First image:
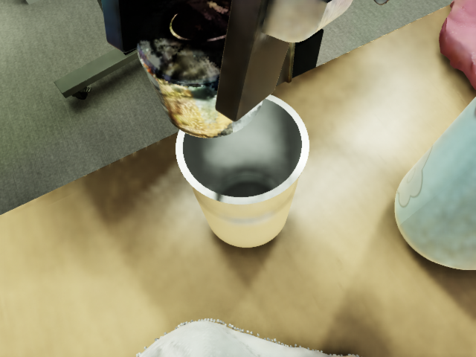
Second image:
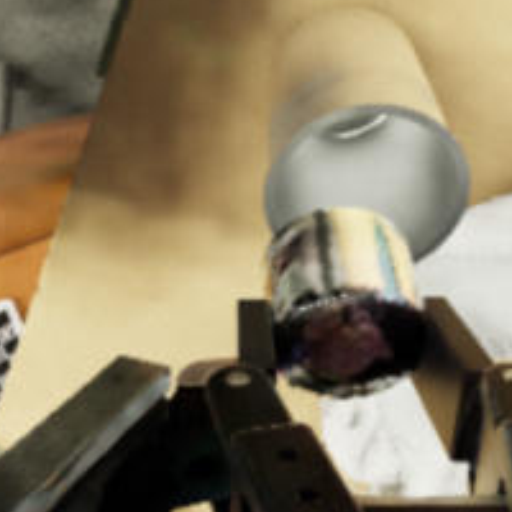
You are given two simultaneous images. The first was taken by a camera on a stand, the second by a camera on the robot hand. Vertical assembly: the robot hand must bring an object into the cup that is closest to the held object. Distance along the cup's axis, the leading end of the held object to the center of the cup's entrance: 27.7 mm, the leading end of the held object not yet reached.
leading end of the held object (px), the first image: (212, 93)
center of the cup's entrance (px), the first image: (241, 142)
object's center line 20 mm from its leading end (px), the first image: (204, 54)
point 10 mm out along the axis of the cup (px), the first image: (240, 129)
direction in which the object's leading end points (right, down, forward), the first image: [0.06, 0.38, 0.92]
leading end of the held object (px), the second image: (334, 264)
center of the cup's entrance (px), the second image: (364, 198)
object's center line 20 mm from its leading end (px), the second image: (342, 320)
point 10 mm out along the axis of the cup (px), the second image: (368, 218)
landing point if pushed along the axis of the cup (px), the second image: (328, 204)
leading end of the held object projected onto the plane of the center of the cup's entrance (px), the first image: (220, 135)

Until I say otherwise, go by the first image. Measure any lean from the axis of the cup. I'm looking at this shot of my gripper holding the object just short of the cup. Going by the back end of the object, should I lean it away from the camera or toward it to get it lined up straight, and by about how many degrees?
Away from the camera, 4°

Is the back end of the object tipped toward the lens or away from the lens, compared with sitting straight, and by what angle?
Toward the lens, 4°

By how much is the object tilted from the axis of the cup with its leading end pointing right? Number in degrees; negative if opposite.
1

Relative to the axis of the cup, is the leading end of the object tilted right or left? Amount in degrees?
1° right

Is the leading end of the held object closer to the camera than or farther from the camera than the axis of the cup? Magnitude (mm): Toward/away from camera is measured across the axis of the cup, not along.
5.5 mm farther

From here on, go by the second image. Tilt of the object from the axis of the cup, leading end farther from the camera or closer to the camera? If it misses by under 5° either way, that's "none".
none

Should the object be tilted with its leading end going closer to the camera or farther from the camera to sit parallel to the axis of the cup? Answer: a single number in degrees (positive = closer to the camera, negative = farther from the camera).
-3
